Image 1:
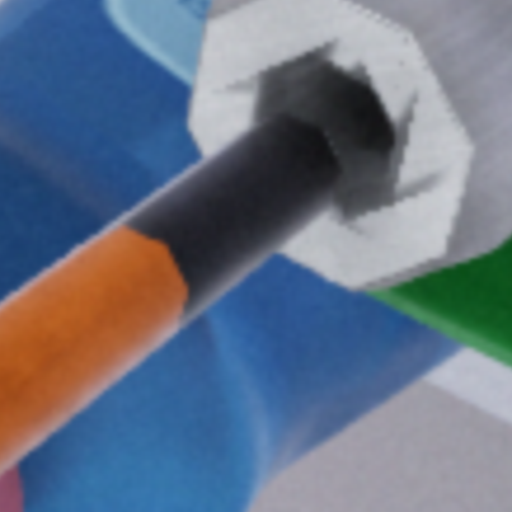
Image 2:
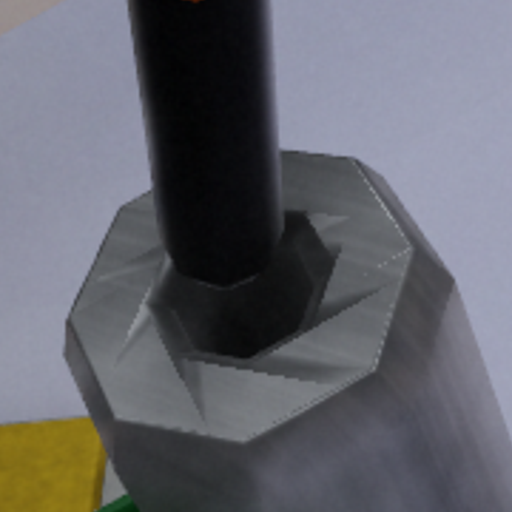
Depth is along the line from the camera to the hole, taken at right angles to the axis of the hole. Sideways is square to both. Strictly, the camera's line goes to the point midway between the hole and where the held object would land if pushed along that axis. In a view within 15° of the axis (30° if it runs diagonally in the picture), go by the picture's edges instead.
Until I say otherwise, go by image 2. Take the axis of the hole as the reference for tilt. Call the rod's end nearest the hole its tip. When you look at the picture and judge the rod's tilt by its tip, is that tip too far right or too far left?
The tip is too far left.

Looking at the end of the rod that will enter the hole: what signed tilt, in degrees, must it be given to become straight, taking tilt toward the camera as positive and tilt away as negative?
6.5°

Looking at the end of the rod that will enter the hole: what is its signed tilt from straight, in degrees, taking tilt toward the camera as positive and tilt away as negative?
-6.5°
